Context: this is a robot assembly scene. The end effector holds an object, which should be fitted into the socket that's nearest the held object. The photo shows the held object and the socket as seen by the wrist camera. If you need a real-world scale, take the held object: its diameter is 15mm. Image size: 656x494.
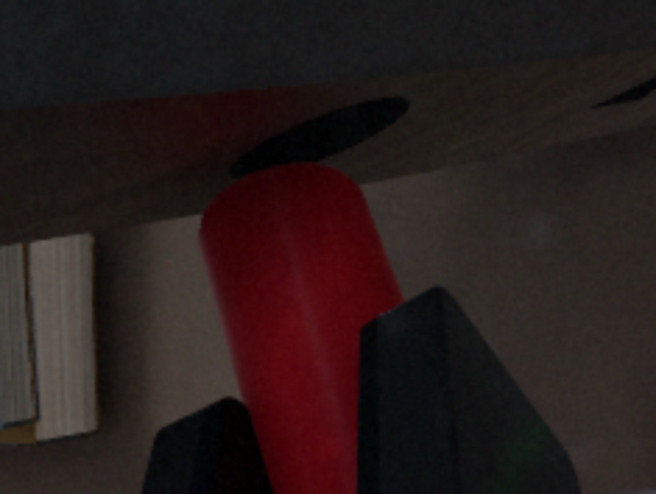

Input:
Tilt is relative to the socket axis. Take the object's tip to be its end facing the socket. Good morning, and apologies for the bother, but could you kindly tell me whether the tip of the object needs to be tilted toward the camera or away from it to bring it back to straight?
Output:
Toward

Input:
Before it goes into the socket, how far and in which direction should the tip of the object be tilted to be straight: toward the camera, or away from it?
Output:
24.1° toward the camera
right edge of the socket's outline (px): (411, 103)

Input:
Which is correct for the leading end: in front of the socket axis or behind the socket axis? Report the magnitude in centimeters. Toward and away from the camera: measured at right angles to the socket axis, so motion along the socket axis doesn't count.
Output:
0.01 cm behind
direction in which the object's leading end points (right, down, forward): [-0.29, -0.64, 0.71]

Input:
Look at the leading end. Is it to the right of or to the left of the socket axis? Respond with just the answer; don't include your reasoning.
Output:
left

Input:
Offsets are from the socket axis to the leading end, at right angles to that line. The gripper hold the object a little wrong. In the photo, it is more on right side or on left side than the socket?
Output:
Left side
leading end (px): (276, 209)
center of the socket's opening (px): (320, 139)
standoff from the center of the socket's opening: 0.44 cm

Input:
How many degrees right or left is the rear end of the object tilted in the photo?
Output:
2.1° left.

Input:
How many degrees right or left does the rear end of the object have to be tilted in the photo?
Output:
2.1° right.
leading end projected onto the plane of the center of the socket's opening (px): (259, 163)
